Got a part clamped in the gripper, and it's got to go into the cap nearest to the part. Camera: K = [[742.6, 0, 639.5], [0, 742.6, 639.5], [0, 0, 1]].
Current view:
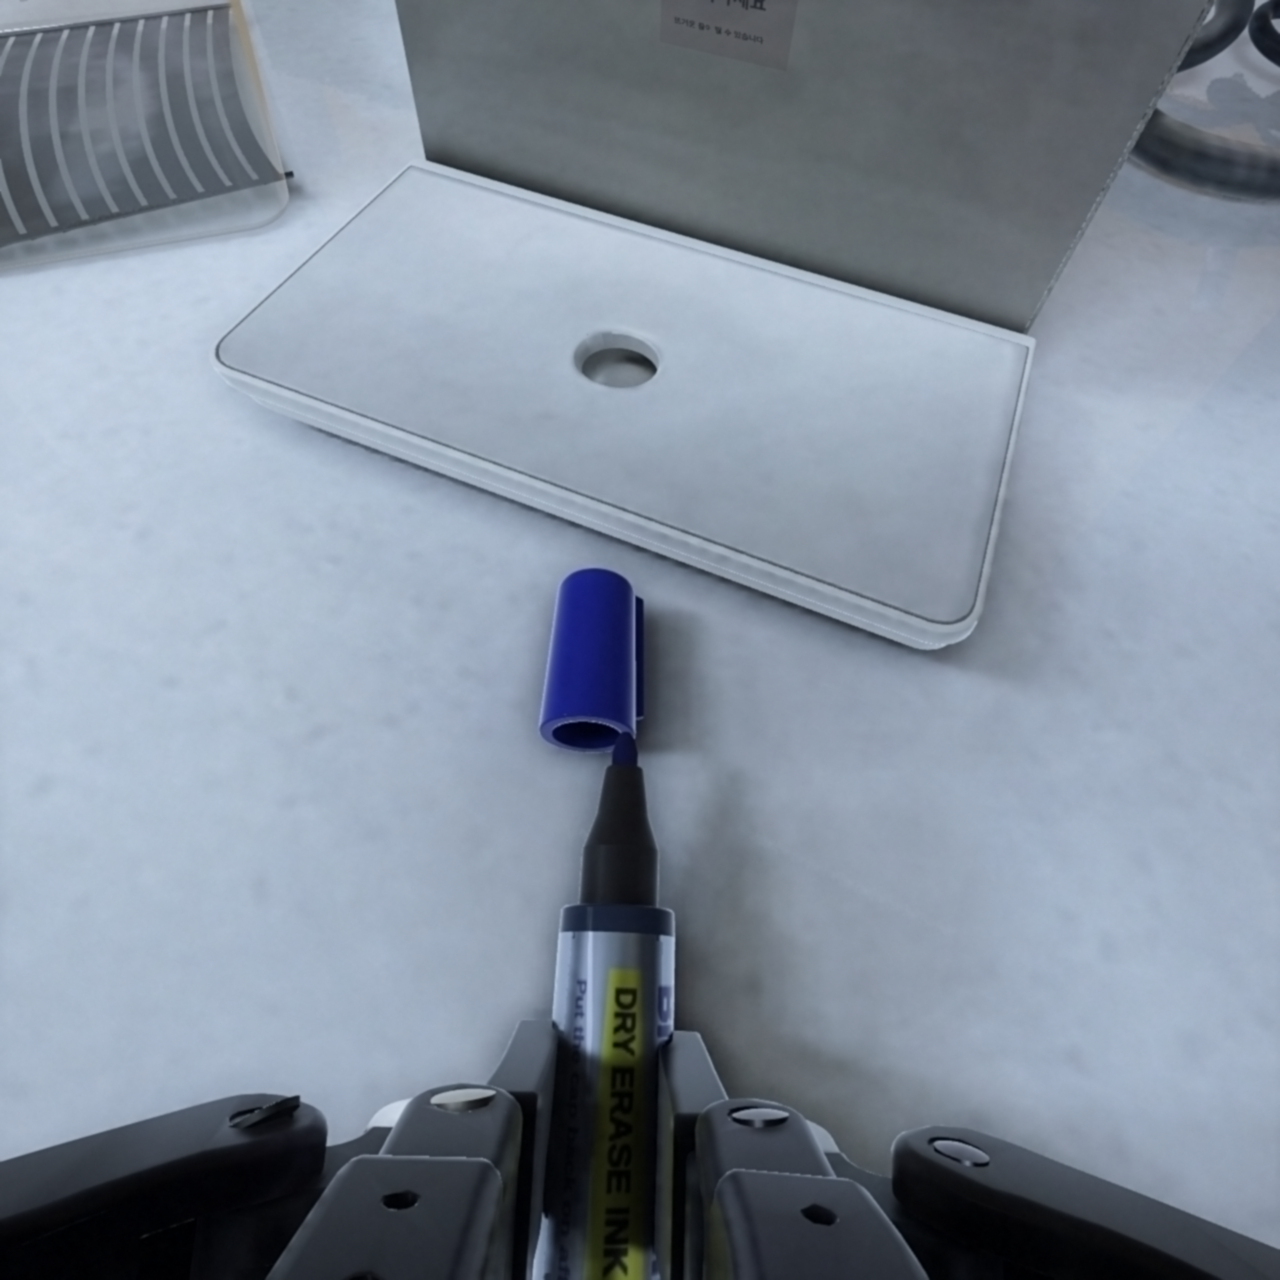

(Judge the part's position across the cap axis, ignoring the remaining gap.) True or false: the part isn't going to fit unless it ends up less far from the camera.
False
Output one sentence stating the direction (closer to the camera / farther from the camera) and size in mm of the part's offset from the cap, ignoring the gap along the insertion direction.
The part is 9.4 mm closer to the camera.
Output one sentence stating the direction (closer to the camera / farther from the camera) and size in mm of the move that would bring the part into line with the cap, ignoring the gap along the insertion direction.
Move it 9.4 mm farther from the camera.
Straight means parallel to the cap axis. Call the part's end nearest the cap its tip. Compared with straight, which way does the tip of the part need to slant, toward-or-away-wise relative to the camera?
Away from the camera
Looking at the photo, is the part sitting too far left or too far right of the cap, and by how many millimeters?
Too far right, 7.2 mm
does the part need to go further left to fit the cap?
yes
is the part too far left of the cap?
no
